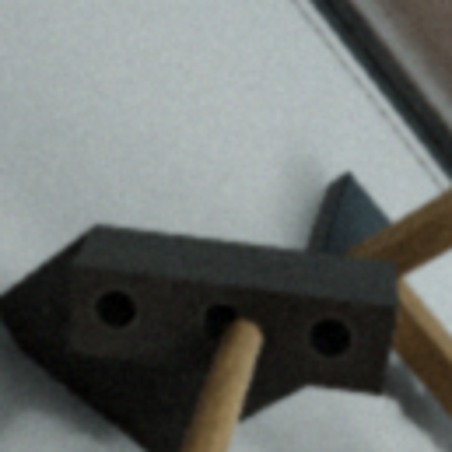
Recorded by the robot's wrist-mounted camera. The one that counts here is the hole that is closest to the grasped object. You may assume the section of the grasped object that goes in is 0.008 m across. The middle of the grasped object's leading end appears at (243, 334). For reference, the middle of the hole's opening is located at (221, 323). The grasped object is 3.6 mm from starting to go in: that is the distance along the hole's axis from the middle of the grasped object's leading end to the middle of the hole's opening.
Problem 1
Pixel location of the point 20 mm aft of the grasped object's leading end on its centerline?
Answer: (227, 381)
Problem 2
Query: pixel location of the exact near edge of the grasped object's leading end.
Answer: (247, 318)
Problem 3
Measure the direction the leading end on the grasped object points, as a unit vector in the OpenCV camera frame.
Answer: [0.19, -0.46, 0.87]
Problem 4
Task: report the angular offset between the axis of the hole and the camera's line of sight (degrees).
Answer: 25
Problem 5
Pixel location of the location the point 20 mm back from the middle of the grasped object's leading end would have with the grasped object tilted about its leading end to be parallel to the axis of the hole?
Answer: (233, 377)
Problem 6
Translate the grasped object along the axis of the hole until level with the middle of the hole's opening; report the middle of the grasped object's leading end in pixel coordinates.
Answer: (244, 327)
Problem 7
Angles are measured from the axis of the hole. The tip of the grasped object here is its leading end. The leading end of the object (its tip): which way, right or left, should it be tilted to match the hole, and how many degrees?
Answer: Left, 2°
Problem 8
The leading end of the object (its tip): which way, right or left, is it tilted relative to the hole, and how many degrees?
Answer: Right, 2°
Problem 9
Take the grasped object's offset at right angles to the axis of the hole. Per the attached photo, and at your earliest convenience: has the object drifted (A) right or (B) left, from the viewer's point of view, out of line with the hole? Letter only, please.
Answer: A
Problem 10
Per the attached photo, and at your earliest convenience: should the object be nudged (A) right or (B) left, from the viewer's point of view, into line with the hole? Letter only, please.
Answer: B
